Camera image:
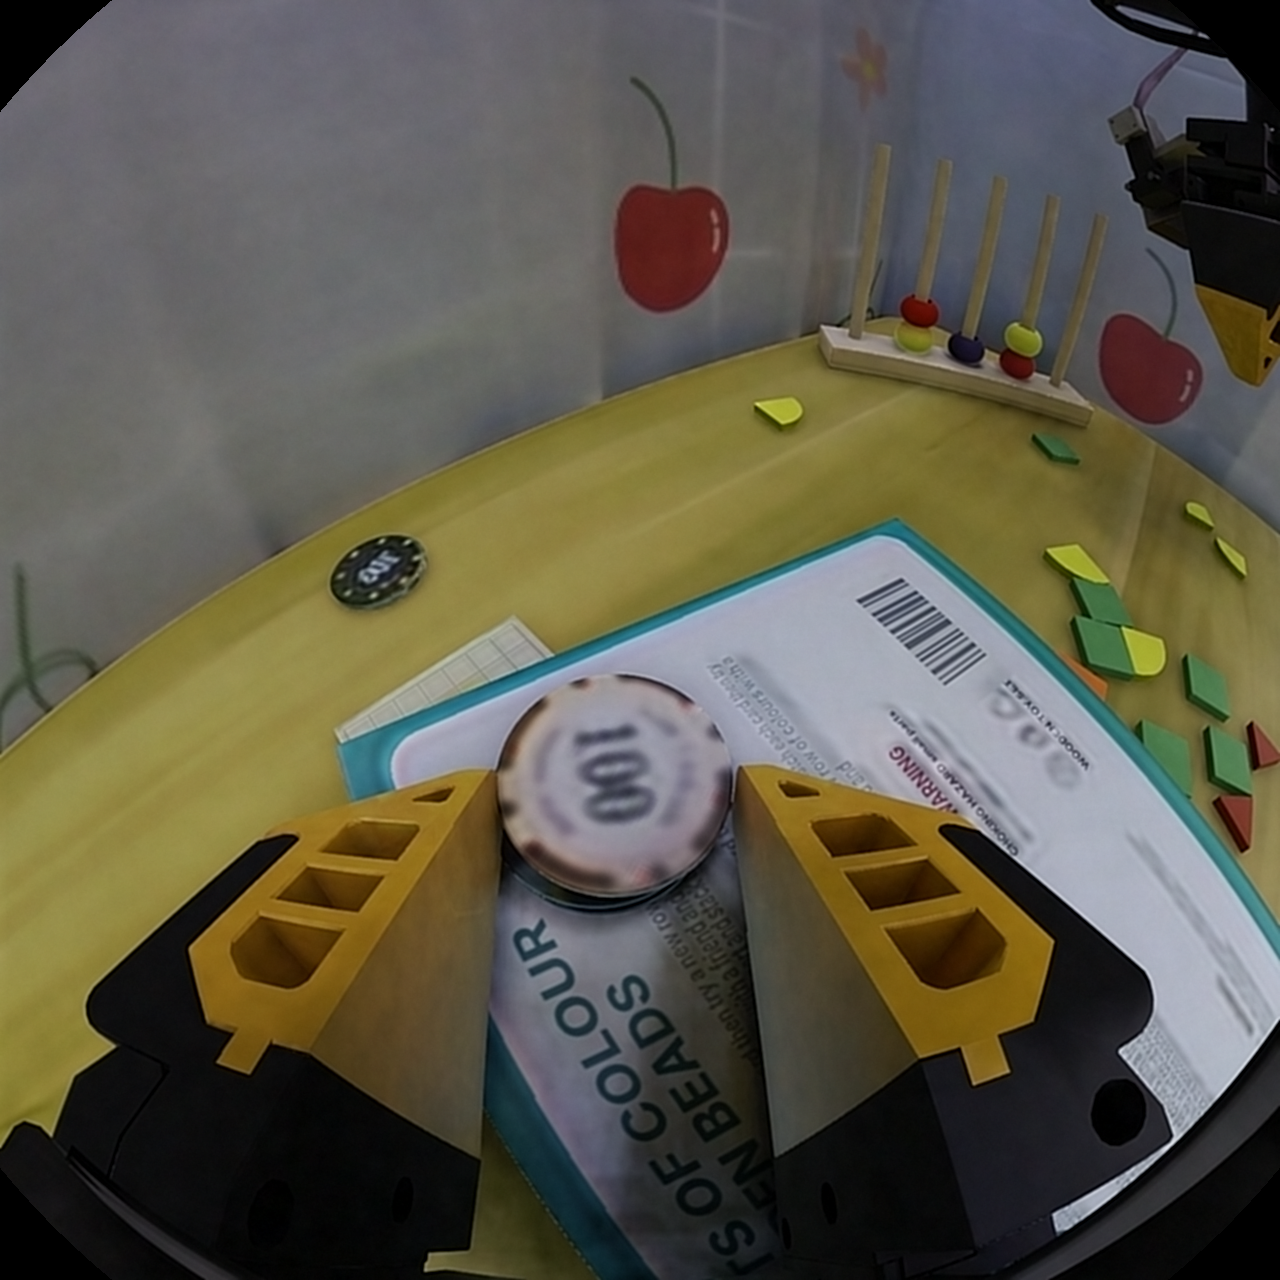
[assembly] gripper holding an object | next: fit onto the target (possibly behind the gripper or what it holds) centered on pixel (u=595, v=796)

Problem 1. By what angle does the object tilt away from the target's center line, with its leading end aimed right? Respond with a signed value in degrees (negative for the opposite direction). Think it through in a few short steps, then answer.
Leading end at [613, 782]
10 mm back along its center line: [610, 760]
If it were straight, that would be at [611, 753]
The difference has a component of 1.2 px left
At about 6.43 px/mm, that's 1.2 / 6.43 = 0.2 mm
Its top leans asin(0.2 / 10) = 1° that way, so its leading end points right
Answer: +1
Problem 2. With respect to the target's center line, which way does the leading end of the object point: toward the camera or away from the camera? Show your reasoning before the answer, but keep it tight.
Leading end at [613, 782]
10 mm back along its center line: [610, 760]
If it were straight, that would be at [611, 753]
The difference has a component of 6.5 px toward the camera
At about 5.57 px/mm, that's 6.5 / 5.57 = 1.2 mm
Its top leans asin(1.2 / 10) = 7° that way, so its leading end points away from the camera
Answer: Away
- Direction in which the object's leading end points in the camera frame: [0.01, 0.56, 0.83]
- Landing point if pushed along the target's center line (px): [615, 794]
